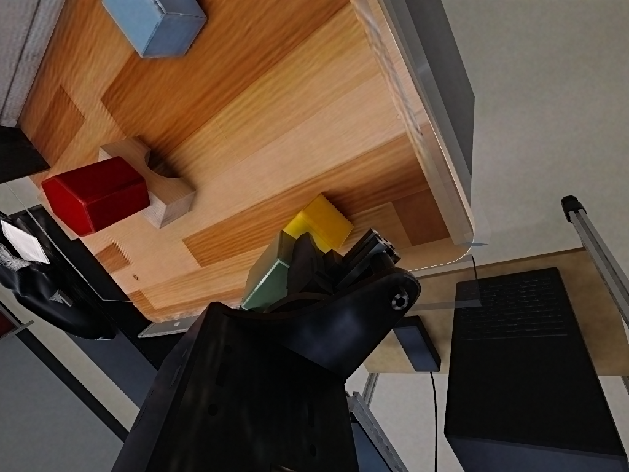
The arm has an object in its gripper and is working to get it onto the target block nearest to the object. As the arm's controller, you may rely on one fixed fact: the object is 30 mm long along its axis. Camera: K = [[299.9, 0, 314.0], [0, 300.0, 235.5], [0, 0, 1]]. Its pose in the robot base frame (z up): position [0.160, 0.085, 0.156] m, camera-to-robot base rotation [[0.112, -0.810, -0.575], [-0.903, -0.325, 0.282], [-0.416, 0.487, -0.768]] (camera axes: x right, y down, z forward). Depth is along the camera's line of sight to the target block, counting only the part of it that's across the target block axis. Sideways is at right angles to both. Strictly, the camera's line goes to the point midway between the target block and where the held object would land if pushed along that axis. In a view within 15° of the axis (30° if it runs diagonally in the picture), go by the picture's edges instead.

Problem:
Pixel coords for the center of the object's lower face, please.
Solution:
(288, 264)
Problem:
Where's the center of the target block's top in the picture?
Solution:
(304, 244)
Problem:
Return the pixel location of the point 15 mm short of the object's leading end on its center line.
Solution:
(287, 280)
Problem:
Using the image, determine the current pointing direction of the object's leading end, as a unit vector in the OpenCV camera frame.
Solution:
[-0.06, -0.41, 0.91]
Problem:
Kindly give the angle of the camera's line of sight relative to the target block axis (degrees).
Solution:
42°
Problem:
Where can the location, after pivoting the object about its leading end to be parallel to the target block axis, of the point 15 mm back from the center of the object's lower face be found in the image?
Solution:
(273, 282)
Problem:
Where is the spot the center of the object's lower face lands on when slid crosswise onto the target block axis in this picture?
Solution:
(287, 264)
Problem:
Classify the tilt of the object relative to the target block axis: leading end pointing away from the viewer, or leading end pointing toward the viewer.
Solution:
away
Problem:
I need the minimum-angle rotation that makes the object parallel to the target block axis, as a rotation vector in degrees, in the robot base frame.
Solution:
[-27, -12, 0]
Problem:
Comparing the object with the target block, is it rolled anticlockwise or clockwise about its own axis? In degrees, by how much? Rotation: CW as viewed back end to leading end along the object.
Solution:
anticlockwise, 3°
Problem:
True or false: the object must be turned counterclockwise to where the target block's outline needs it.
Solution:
False
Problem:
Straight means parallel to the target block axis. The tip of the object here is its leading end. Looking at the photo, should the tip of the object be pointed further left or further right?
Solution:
It should be pointed further right.
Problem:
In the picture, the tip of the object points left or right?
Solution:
left
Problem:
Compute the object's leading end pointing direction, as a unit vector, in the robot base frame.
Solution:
[-0.20, 0.45, -0.87]
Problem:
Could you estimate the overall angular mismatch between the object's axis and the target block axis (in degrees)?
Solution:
29°
